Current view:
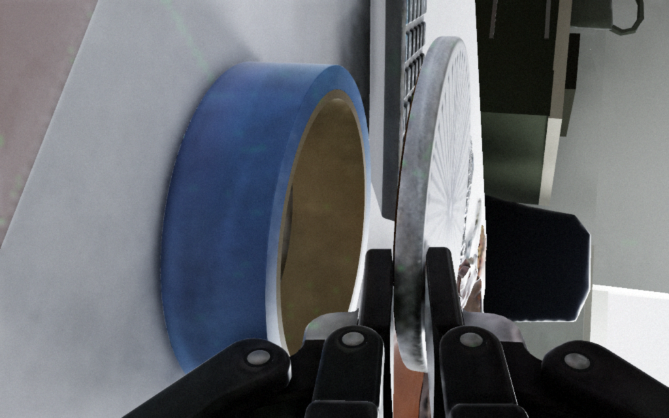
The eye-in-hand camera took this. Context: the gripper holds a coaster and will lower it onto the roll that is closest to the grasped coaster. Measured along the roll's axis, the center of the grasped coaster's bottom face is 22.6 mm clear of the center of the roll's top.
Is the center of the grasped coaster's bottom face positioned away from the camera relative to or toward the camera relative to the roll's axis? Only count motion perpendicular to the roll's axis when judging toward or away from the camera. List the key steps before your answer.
Leading end at [426, 204], roll at [330, 235]
Gap along the axis ≈ 22.6 mm
Pushed straight on, it lands at [357, 197]
Its miss has a component of 23.1 px away from the camera
Scale that way ≈ 0.87 px/mm
Offset = 23.1 / 0.87 = 26.6 mm
=> Away
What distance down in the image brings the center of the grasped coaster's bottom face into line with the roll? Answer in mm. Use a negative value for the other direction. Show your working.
Leading end at [426, 204], roll at [330, 235]
Gap along the axis ≈ 22.6 mm
Pushed straight on, it lands at [357, 197]
Its miss has a component of 40.5 px up in the image
Scale that way ≈ 3.25 px/mm
Offset = 40.5 / 3.25 = 12.5 mm
=> 12.5
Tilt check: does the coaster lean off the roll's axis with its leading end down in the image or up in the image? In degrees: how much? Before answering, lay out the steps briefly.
Leading end at [426, 204]
10 mm back along its center line: [457, 206]
If it were straight, that would be at [457, 207]
The difference has a component of 0.2 px up in the image
At about 3.19 px/mm, that's 0.2 / 3.19 = 0.1 mm
Its rear end leans asin(0.1 / 10) = 1° that way, so its leading end points down in the image
=> Down, 1 deg
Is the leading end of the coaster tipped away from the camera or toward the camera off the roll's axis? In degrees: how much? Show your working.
If it were straight, the coaster would be seen about 82° from end-on
It's seen about 81° from end-on
Its rear end leans 82 - 81 = 1° toward the camera, so its leading end points away from the camera
=> Away, 1 deg
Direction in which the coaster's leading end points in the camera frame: [-0.95, -0.09, 0.29]
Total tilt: 1 deg
